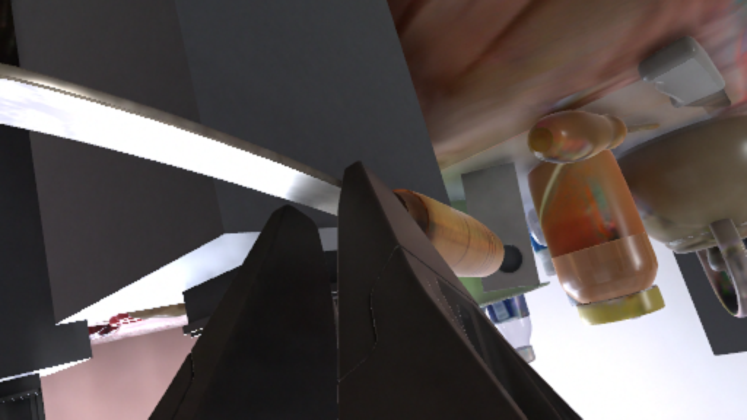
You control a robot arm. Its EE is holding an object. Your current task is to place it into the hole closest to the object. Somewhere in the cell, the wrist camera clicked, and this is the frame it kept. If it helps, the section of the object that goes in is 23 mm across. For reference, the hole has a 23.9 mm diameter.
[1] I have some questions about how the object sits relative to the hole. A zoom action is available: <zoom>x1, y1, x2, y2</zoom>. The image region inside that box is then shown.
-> <zoom>390, 150, 560, 320</zoom>
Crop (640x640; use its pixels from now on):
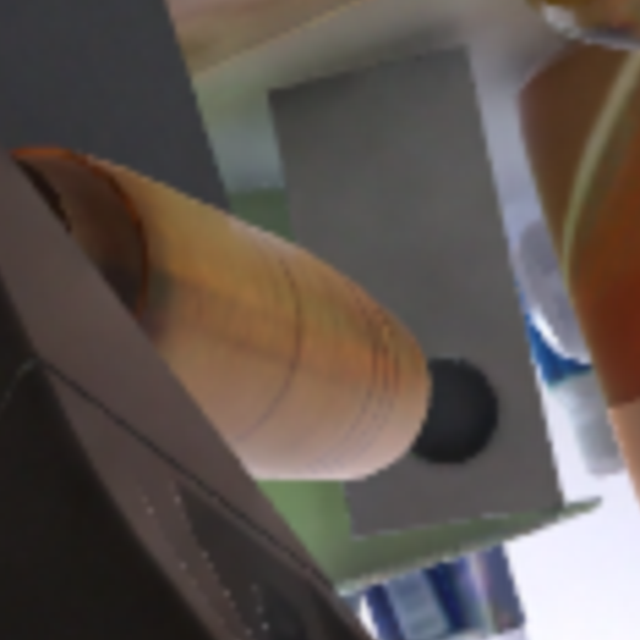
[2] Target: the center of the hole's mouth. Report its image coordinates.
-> [440, 409]
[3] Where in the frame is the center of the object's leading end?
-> [338, 388]
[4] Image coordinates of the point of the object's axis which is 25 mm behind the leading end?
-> [271, 364]
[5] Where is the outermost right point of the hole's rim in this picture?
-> [498, 409]
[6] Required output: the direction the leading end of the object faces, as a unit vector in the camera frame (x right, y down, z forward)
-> [0.47, 0.18, 0.87]
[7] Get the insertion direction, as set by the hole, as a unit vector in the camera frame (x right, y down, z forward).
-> [0.31, 0.11, 0.94]
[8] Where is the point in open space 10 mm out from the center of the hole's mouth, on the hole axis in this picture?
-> [438, 409]
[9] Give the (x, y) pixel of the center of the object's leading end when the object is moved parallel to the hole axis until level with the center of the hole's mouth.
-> [438, 411]
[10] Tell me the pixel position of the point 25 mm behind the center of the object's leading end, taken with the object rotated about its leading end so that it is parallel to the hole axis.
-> [312, 382]
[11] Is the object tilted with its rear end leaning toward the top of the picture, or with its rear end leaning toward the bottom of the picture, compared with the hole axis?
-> up
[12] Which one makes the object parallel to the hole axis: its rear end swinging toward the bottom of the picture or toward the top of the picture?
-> down
